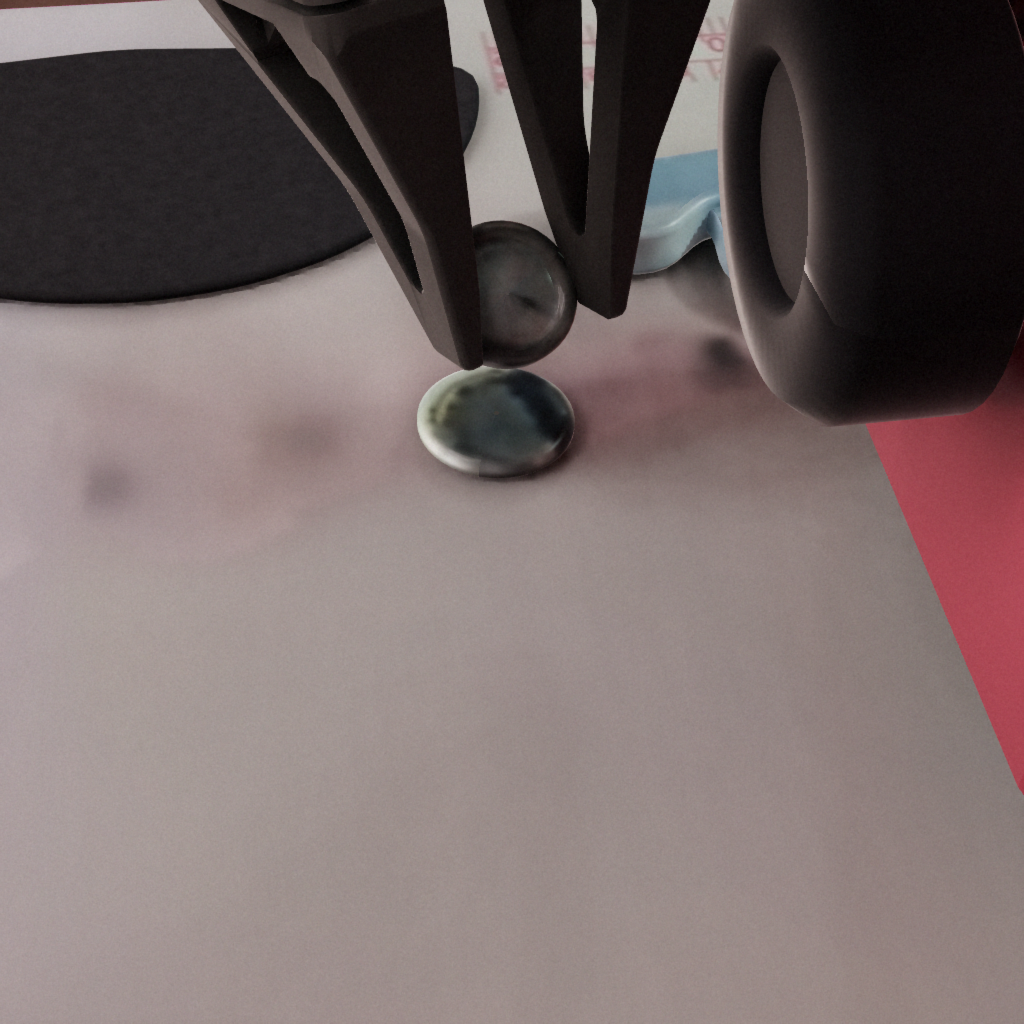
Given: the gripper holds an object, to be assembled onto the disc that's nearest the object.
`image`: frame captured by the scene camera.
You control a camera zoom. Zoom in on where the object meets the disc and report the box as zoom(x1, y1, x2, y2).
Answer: zoom(300, 220, 650, 570)
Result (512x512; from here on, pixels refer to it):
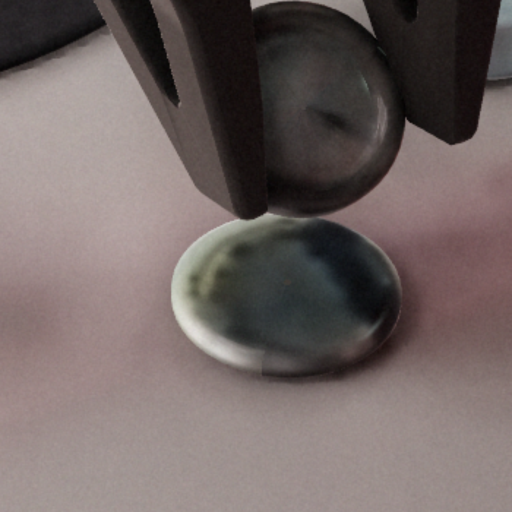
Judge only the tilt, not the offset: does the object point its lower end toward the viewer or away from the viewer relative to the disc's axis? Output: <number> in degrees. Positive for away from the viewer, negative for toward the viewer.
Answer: +36
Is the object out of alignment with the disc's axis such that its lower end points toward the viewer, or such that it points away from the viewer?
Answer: away
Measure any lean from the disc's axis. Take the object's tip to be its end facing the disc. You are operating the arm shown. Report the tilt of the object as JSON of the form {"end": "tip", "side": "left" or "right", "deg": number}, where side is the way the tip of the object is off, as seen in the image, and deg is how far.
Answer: {"end": "tip", "side": "left", "deg": 15}
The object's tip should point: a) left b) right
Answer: b
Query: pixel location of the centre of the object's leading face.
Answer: (296, 111)
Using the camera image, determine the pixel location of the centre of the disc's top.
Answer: (287, 282)
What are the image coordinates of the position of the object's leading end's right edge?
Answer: (399, 123)
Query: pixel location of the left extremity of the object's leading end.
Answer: (190, 99)
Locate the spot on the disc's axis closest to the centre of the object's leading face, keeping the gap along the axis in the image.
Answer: (294, 109)
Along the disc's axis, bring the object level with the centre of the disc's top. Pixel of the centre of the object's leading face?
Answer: (288, 284)
